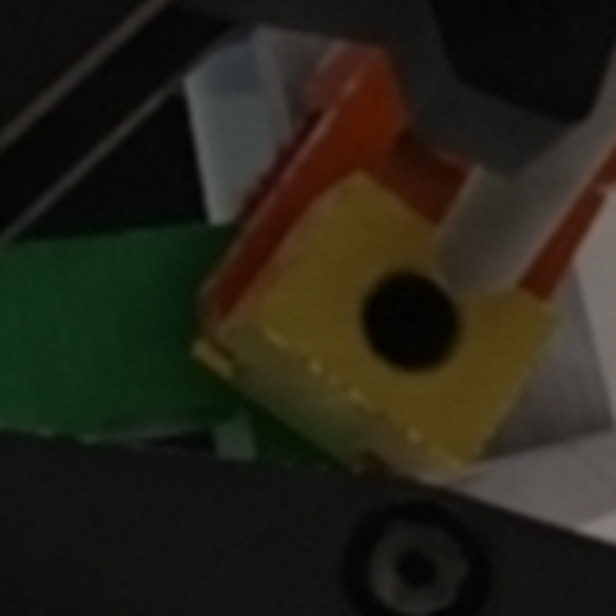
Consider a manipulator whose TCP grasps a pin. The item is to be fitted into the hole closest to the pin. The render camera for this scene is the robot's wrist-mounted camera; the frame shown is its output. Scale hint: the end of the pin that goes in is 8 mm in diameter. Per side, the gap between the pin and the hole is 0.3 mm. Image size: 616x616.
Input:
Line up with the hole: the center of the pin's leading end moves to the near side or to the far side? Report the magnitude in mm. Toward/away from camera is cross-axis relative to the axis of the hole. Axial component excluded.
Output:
3.7 mm to the near side

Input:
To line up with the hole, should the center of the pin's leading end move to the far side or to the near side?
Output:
Near side

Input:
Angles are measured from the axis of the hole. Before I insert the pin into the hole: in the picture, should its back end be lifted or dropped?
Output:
Dropped

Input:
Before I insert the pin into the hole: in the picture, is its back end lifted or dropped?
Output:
Lifted

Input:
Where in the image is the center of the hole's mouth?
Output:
(411, 321)

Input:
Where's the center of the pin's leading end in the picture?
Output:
(466, 271)

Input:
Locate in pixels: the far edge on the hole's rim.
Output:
(453, 302)

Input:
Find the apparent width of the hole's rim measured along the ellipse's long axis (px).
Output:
97

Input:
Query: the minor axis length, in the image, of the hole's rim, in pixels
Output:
90

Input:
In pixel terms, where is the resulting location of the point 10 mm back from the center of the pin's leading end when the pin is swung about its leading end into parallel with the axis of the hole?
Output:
(512, 249)

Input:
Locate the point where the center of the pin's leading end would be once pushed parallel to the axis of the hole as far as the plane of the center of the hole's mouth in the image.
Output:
(436, 285)
